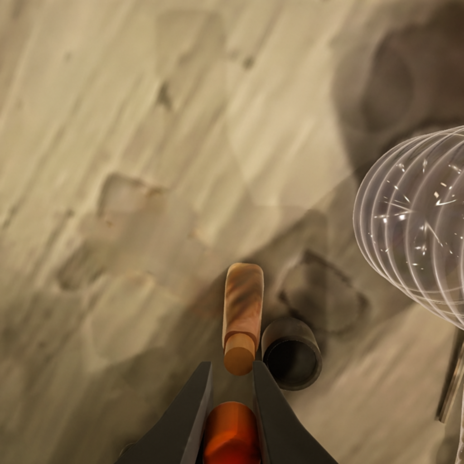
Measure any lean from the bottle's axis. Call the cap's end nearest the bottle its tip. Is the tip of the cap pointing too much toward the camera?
No
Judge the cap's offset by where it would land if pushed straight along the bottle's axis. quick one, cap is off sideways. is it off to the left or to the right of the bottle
to the left
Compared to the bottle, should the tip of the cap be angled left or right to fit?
Right.
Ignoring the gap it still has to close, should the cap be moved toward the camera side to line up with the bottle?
Yes
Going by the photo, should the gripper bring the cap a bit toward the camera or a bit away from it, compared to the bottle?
A bit toward the camera, 4.2 mm.
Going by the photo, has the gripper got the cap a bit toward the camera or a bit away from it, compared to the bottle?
A bit away from the camera, 4.2 mm.
